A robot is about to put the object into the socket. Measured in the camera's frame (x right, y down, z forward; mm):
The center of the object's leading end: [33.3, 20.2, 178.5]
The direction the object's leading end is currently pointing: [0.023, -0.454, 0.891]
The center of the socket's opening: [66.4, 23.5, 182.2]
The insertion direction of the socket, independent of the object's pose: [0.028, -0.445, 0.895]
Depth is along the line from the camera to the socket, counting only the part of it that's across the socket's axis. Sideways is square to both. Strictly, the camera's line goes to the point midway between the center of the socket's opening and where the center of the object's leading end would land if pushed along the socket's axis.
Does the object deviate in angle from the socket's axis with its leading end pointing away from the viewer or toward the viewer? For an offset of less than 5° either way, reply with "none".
none
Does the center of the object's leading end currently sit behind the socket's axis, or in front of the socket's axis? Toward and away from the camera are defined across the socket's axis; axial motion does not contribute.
In front
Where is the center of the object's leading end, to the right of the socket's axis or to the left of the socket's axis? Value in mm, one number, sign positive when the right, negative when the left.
-28.2
